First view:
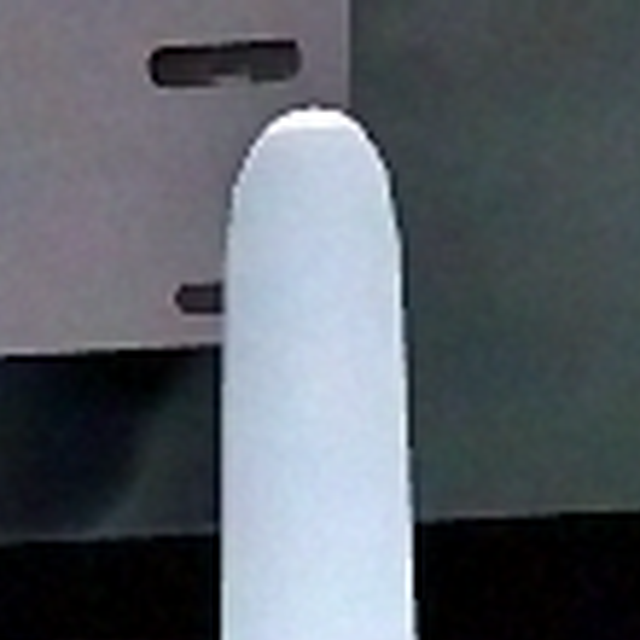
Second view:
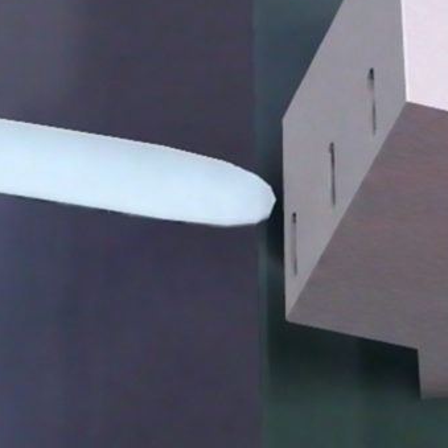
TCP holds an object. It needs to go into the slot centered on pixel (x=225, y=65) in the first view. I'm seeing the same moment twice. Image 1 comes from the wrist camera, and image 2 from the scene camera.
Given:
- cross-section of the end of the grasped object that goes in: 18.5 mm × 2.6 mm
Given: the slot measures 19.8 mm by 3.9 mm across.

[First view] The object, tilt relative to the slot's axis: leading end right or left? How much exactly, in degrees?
1 degree left
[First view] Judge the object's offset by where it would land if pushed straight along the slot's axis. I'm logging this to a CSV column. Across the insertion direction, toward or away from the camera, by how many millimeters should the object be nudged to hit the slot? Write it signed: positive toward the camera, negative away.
-1
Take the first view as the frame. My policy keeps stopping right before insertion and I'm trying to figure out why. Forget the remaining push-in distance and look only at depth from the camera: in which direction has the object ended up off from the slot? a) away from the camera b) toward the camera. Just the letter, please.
b
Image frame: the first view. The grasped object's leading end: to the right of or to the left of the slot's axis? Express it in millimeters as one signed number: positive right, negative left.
11
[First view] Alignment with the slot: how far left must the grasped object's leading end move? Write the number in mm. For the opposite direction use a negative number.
11
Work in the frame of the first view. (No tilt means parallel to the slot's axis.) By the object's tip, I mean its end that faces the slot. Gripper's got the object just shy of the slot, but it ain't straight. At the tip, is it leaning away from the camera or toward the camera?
Toward
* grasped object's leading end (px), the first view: [309, 121]
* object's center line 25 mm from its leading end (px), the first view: [312, 268]
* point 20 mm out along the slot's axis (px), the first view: [222, 161]
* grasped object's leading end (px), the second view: [274, 203]
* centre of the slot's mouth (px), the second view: [331, 178]
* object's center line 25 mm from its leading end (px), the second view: [158, 183]
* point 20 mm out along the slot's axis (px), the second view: [242, 158]
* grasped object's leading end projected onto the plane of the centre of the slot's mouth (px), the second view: [332, 216]
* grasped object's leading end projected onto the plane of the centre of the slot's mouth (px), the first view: [308, 60]
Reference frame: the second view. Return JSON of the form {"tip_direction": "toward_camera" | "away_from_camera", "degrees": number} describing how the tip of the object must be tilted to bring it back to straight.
{"tip_direction": "away_from_camera", "degrees": 3}
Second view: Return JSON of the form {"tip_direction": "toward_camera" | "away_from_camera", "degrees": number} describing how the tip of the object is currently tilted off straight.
{"tip_direction": "toward_camera", "degrees": 3}
